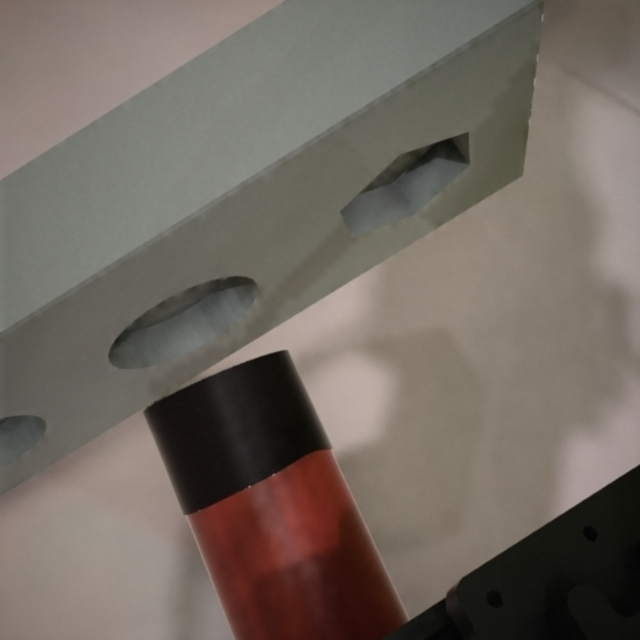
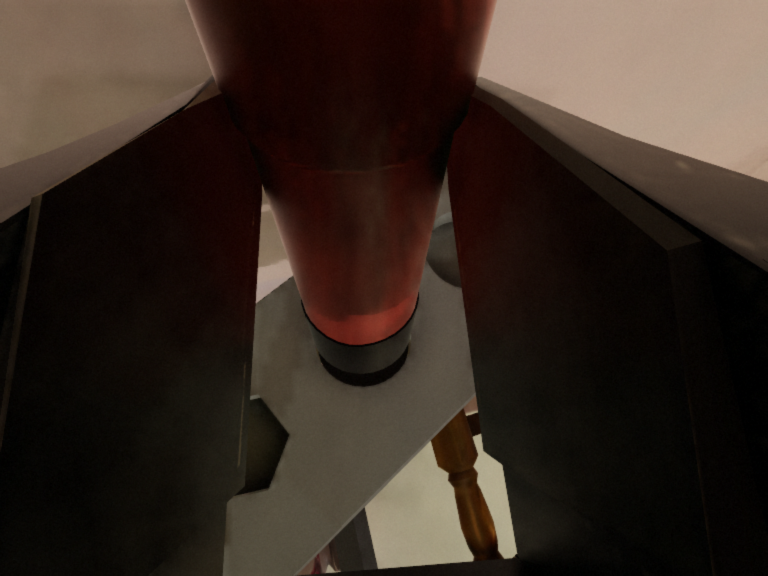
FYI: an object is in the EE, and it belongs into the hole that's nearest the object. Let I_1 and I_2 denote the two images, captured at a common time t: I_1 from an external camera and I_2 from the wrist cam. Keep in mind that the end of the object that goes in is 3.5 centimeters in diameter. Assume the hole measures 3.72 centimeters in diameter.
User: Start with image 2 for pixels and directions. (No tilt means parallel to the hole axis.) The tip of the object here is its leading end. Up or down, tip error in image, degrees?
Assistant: Down 12.2°
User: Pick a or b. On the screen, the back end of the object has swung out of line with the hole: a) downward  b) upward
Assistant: b
